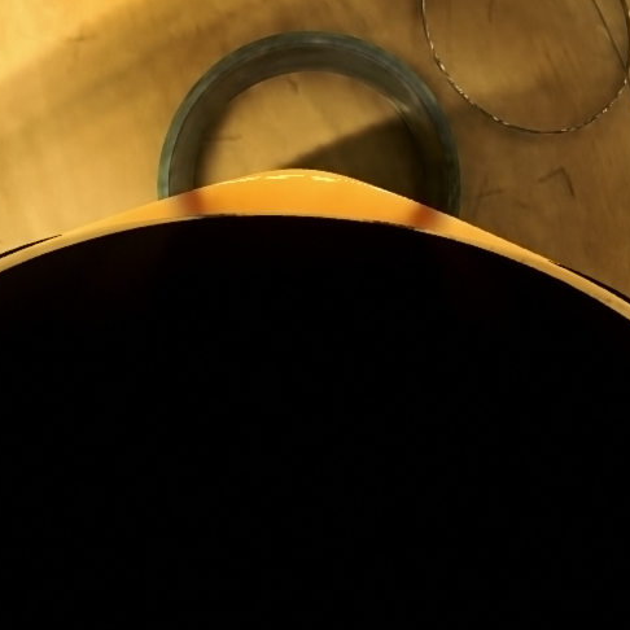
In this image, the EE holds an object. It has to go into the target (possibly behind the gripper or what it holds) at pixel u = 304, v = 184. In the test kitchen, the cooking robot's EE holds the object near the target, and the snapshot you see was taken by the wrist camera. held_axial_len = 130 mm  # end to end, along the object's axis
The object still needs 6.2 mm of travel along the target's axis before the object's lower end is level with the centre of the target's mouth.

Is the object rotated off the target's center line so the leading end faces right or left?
Left
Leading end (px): [297, 310]
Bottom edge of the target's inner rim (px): [305, 325]
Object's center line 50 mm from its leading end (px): [293, 413]
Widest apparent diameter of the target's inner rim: 283 px
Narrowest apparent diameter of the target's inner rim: 277 px
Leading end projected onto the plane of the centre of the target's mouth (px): [300, 303]
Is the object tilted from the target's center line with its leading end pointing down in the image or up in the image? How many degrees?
Up, 1°
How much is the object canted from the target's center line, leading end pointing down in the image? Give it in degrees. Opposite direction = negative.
-1
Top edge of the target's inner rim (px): [305, 41]
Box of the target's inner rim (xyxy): [169, 43, 447, 322]
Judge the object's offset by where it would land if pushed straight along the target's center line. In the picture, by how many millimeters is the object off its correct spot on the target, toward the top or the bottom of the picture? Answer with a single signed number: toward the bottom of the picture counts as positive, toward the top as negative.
+32 mm
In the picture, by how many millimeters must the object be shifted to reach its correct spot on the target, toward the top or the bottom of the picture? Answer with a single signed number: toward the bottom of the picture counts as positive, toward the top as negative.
-32 mm
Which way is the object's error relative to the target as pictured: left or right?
Left
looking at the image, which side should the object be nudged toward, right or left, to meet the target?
right
